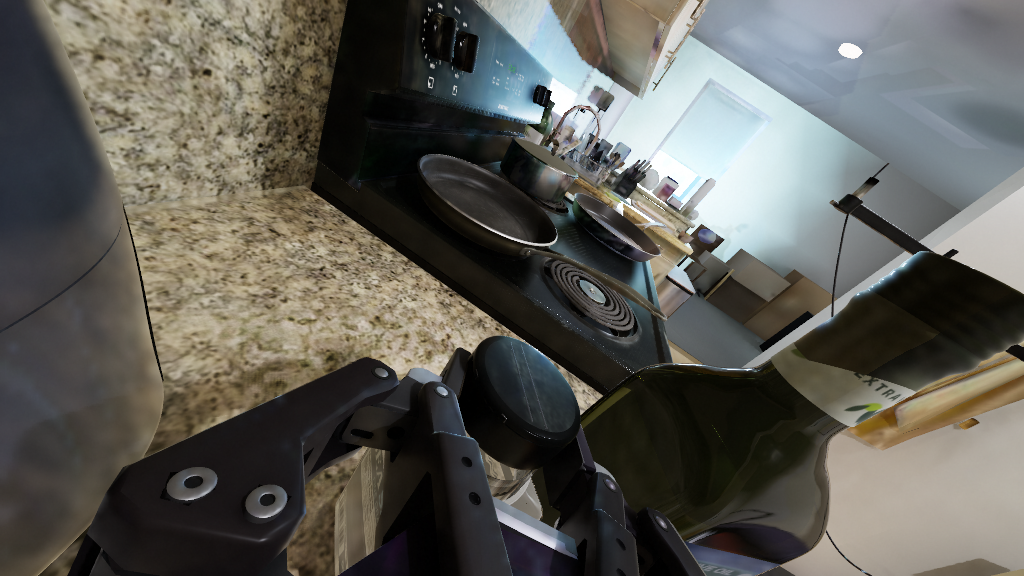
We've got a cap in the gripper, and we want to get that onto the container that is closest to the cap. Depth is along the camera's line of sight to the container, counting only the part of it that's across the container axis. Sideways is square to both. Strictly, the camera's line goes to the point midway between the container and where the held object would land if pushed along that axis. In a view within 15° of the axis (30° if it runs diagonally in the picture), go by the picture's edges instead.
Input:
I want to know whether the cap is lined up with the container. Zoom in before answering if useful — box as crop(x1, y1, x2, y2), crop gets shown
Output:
crop(390, 330, 610, 550)
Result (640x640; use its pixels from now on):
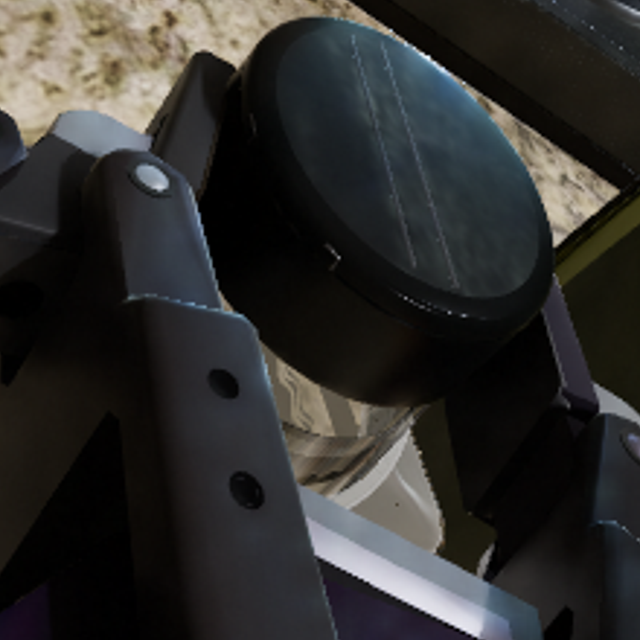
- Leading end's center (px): [337, 229]
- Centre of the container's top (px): [320, 281]
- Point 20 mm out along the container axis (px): [383, 213]
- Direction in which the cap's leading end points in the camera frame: [-0.56, 0.74, 0.36]
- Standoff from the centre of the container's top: 12 mm
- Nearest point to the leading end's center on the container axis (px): [356, 243]
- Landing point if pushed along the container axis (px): [303, 268]

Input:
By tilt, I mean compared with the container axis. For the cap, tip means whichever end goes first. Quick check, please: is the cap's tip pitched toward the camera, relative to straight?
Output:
Yes

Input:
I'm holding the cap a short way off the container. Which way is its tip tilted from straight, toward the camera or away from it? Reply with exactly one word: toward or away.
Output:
toward

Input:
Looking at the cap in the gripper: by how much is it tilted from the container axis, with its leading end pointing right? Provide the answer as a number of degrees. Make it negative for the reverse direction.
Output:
-1

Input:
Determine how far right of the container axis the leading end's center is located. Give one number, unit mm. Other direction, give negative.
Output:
-3
